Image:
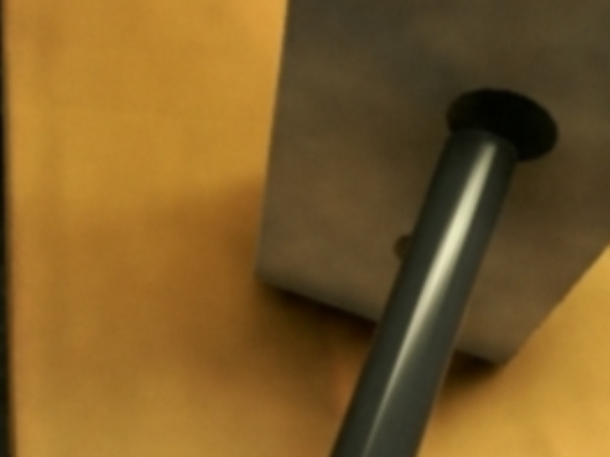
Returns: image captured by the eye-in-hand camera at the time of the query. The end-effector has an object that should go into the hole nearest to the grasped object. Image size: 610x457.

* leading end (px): [485, 141]
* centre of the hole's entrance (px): [501, 127]
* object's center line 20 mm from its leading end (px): [443, 261]
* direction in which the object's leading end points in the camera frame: [0.33, -0.90, 0.28]
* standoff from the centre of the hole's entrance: 2.9 mm
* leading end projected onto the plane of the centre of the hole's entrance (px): [489, 126]
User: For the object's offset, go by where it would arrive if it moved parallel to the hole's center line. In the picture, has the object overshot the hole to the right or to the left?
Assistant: It has overshot to the left.
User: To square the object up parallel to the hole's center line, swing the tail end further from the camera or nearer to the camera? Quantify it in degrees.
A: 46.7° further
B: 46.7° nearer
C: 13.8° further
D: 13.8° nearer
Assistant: D
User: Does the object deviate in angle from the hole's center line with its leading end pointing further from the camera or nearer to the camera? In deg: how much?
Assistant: nearer, 13.8°
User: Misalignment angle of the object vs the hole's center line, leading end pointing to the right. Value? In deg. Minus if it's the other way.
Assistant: +2.8
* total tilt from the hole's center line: 14.0°
